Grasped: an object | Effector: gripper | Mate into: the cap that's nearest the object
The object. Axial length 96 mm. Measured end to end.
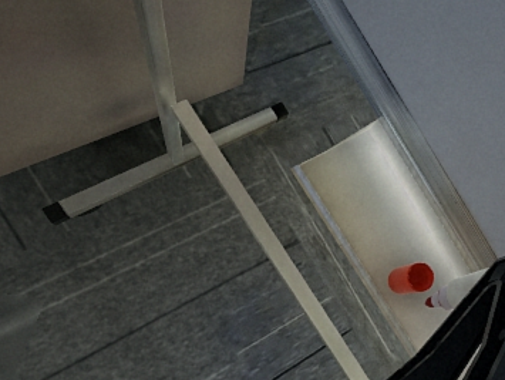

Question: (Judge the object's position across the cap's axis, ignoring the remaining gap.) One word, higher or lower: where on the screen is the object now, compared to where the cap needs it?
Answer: lower
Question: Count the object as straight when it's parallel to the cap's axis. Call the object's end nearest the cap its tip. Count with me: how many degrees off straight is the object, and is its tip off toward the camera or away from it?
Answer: 11.3 degrees, toward the camera.
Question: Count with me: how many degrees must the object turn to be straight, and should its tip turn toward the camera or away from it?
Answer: 11.3 degrees, away from the camera.
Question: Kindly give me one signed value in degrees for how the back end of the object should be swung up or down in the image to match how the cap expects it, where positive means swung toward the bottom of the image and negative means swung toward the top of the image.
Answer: +6.0°
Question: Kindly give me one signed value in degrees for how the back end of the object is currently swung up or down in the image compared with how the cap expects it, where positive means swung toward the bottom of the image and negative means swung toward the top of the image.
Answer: -6.0°
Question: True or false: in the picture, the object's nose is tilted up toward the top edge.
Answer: False
